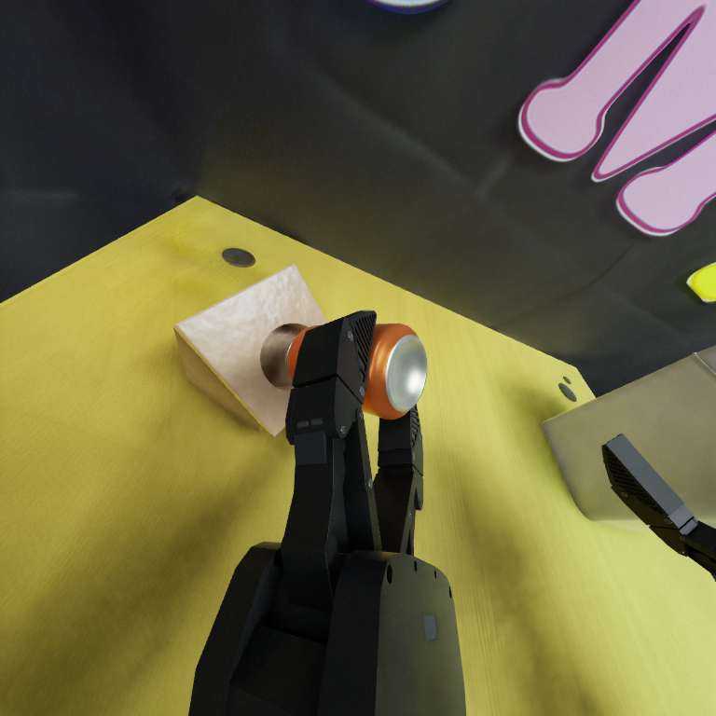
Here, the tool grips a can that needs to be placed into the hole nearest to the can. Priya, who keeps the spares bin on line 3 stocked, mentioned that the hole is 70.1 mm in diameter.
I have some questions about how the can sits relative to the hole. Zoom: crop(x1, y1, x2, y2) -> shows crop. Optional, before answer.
crop(220, 210, 490, 480)
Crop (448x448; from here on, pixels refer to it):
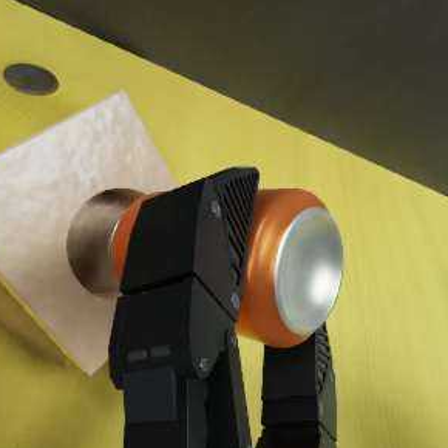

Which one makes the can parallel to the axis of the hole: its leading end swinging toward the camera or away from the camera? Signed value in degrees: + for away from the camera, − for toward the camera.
+7

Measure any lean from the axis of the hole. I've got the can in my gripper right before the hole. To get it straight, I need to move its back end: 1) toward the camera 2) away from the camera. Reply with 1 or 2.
1

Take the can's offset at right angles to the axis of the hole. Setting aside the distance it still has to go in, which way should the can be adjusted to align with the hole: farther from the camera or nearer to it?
Nearer
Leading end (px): (148, 247)
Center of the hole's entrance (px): (125, 244)
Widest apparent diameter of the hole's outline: 114 px
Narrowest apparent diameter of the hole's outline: 106 px
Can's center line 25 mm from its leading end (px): (173, 250)
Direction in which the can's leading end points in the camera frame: [-0.72, -0.08, 0.68]
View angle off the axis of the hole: 25 deg
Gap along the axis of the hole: 14.5 mm
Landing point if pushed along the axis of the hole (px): (137, 245)
